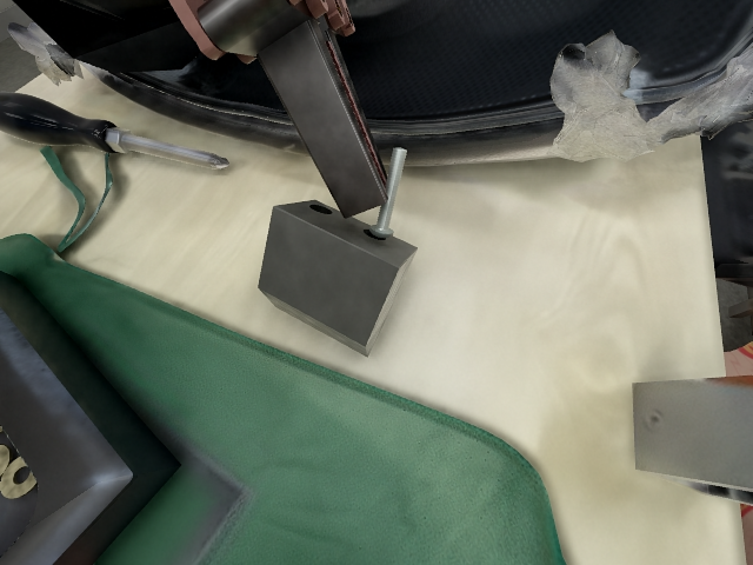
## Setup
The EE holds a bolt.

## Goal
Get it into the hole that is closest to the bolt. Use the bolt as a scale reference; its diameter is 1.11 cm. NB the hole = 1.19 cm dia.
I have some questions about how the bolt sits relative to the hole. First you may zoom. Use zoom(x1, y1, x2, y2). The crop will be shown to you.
zoom(320, 140, 490, 310)
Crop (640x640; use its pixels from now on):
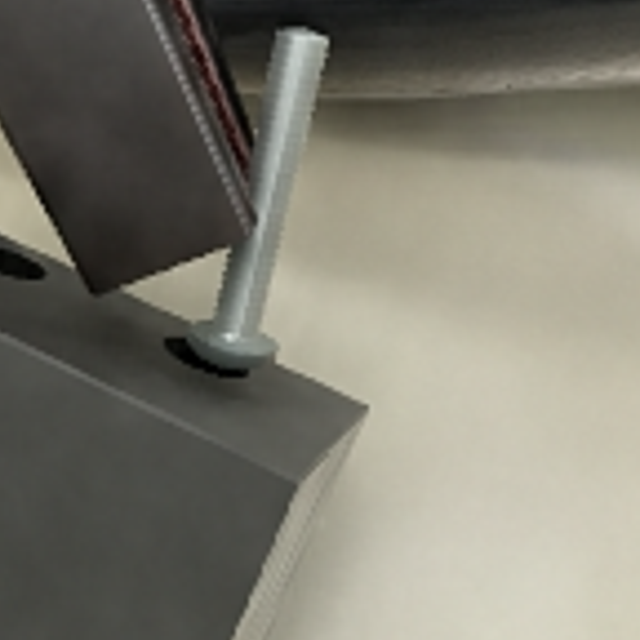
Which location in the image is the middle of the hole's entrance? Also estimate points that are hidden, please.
[206, 356]
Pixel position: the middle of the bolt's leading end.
[227, 363]
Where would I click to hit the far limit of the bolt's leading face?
[231, 351]
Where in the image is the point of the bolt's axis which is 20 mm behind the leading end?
[265, 198]
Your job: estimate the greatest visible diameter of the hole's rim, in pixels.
91
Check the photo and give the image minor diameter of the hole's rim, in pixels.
28
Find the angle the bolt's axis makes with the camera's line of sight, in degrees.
72
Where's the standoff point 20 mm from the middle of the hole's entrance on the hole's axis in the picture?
[260, 208]
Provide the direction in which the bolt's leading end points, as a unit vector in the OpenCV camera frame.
[-0.21, 0.86, 0.46]
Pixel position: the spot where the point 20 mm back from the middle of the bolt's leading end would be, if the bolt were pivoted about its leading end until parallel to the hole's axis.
[287, 204]
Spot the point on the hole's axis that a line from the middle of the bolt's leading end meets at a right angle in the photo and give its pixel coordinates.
[214, 335]
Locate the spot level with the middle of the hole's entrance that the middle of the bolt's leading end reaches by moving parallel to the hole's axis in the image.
[219, 385]
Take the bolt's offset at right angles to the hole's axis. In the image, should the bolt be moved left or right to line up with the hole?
Left
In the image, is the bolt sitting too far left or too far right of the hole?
Right
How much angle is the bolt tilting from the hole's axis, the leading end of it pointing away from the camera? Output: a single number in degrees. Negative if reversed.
1
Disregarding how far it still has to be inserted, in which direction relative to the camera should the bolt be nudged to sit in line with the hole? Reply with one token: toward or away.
away
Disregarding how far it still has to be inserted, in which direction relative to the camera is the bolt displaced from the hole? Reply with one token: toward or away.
toward
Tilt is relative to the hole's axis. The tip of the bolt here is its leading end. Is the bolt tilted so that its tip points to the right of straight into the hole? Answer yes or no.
yes
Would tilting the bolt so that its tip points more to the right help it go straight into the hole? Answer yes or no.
no
